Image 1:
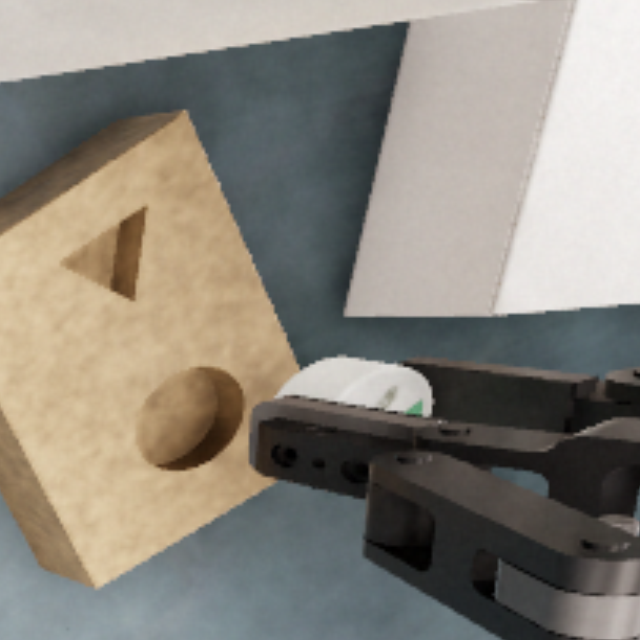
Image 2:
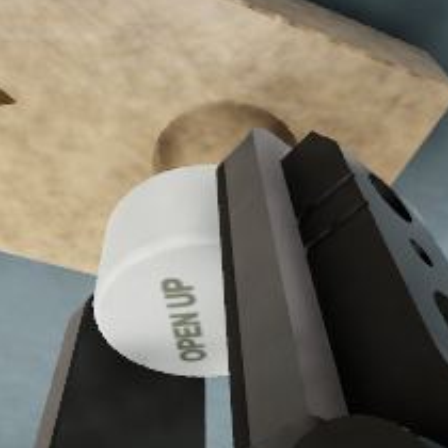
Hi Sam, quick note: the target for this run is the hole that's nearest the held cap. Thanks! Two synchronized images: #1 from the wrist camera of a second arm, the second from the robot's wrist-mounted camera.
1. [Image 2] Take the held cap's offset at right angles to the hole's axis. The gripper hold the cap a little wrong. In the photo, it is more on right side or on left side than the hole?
Left side

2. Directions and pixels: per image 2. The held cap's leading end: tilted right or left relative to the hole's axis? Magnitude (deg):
left, 4.6°

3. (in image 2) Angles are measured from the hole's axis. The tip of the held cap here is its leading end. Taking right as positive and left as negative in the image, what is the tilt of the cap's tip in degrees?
-4.6°

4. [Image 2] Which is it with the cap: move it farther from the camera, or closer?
Move it farther from the camera, 7 mm.

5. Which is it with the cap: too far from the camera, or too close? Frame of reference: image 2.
Too close to the camera, 7 mm.
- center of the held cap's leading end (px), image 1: (318, 412)
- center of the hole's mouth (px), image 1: (189, 419)
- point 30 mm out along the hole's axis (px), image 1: (293, 437)
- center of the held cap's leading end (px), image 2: (207, 246)
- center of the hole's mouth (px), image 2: (227, 170)
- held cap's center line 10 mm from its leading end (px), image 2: (209, 296)
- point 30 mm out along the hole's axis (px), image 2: (222, 268)
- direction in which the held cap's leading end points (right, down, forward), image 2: [-0.07, -0.65, 0.76]
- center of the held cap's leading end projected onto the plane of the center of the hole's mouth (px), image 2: (216, 140)
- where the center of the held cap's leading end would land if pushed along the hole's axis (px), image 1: (203, 395)
